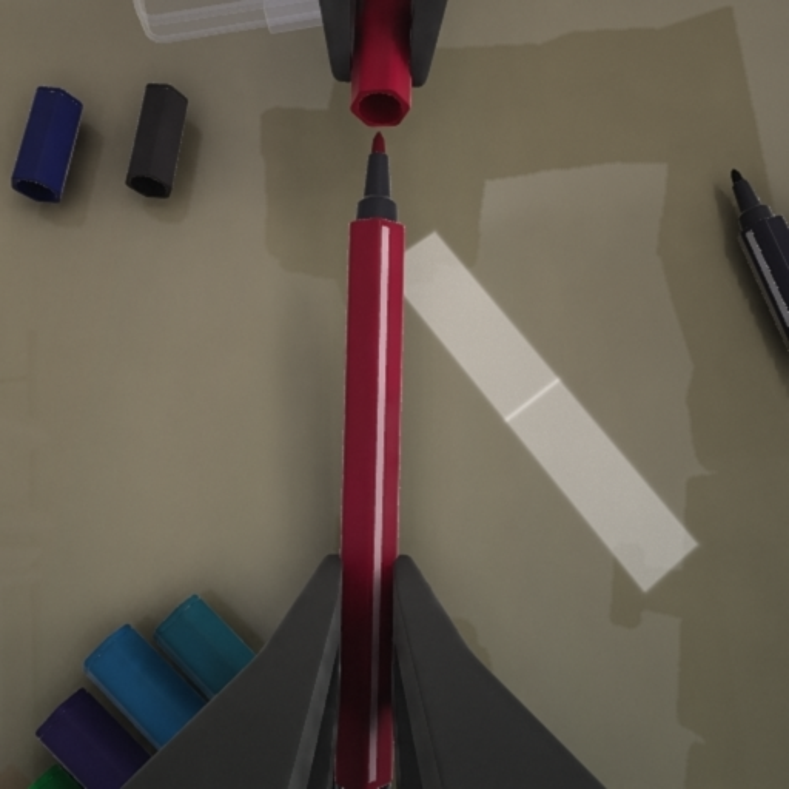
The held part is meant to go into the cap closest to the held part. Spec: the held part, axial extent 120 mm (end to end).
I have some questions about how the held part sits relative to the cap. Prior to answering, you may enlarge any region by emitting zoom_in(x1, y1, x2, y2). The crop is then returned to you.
zoom_in(250, 60, 550, 360)
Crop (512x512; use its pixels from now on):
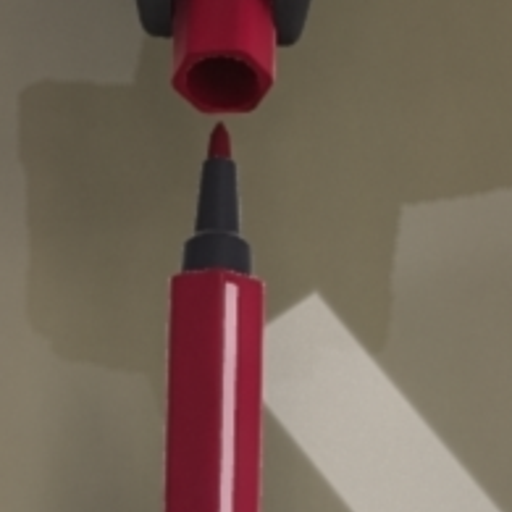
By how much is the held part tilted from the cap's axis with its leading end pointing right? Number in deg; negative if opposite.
-1.1
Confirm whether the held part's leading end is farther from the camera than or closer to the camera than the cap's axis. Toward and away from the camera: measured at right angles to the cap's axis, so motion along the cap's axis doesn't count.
closer
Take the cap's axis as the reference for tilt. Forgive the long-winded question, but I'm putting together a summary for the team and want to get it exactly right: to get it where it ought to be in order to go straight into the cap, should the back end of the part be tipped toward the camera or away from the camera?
Toward
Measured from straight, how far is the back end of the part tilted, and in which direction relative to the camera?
10.9°, away from the camera
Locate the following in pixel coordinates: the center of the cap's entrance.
[222, 84]
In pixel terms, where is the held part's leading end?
[220, 121]
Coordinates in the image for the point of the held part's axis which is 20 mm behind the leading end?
[215, 308]
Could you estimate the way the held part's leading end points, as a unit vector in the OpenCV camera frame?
[0.02, -1.00, 0.03]
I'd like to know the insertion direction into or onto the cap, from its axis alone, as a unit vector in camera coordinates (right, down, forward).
[0.03, -0.97, 0.22]
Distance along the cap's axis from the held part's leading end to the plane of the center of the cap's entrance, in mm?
7.7 mm
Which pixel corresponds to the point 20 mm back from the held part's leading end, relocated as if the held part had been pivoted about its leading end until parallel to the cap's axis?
[212, 293]
